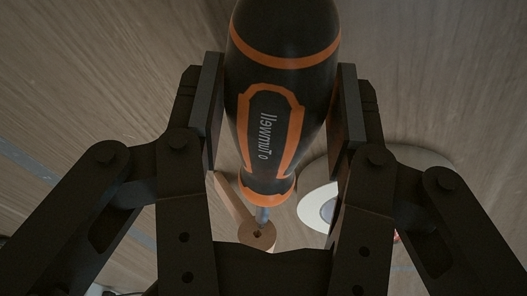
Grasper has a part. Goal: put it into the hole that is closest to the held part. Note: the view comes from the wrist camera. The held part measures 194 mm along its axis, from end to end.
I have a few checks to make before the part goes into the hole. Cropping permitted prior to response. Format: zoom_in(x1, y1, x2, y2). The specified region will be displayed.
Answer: zoom_in(200, 170, 300, 270)
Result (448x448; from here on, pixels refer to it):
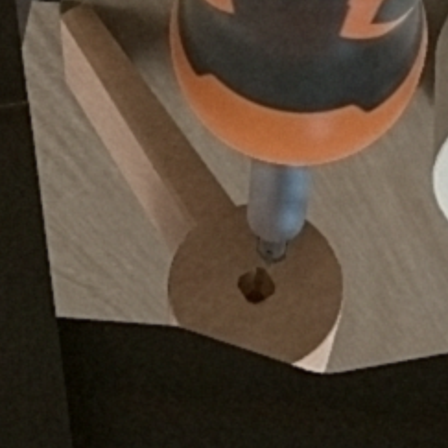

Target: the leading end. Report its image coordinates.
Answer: x=270, y=261

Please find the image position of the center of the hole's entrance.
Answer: x=256, y=285

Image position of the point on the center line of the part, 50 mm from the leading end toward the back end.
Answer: x=287, y=129

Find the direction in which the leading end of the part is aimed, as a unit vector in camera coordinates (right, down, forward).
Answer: [-0.05, 0.52, 0.86]

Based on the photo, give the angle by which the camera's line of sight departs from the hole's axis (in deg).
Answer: 19.8°

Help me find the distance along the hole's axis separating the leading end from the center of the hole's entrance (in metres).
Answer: 0.007 m

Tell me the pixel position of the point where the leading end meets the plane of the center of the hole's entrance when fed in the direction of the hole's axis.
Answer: x=267, y=276

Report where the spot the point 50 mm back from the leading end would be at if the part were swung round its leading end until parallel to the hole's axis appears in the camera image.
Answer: x=292, y=123

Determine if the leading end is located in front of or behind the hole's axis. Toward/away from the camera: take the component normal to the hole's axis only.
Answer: behind

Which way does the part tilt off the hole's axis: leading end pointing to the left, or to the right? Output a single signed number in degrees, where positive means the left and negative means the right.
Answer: -0.6

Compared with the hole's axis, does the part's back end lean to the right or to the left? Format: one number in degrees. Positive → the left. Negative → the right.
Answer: 0.6

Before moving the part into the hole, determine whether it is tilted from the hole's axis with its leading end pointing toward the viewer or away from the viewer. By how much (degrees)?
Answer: away, 1.1°

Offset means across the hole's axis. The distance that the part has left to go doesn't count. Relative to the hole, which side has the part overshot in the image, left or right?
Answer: Right
